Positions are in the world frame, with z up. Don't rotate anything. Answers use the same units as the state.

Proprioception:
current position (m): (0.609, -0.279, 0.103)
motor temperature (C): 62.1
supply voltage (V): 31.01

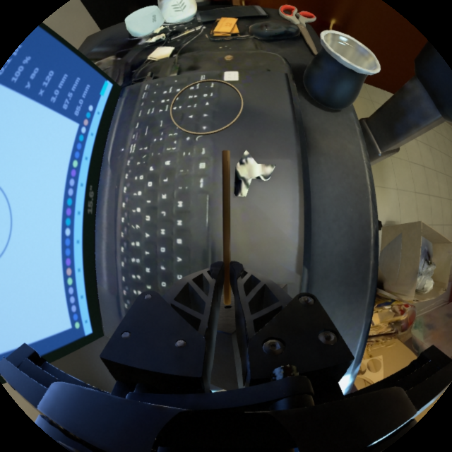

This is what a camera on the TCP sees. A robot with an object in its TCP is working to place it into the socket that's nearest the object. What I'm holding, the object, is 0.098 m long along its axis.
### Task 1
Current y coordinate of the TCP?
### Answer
-0.279
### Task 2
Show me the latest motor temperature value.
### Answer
62.1 C
